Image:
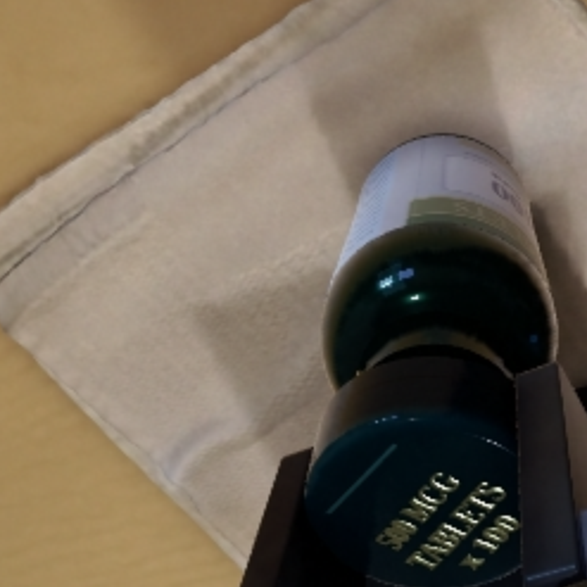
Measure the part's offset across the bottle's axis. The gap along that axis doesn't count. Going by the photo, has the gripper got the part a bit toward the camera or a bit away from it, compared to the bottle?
A bit away from the camera, 2 mm.

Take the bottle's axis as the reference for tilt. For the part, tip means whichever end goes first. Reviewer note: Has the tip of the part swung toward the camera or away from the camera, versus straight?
The tip has swung 6° toward the camera.

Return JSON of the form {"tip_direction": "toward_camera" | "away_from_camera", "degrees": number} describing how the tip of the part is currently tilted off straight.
{"tip_direction": "toward_camera", "degrees": 6}
